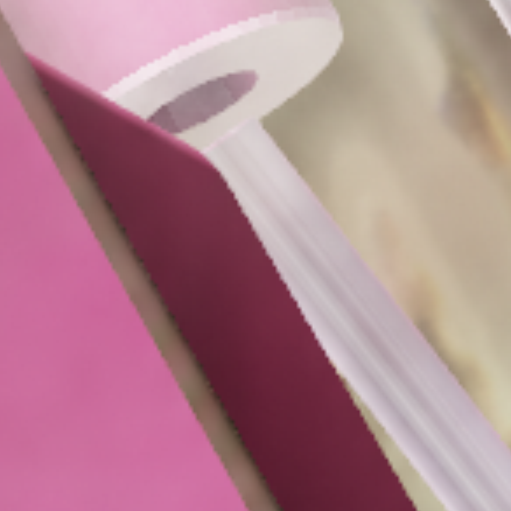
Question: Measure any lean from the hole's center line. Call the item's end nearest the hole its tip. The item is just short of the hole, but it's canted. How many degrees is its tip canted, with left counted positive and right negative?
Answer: +9°

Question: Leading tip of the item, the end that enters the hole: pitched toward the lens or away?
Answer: Toward the lens

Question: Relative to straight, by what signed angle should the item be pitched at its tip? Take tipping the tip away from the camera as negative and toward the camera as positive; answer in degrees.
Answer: -18°
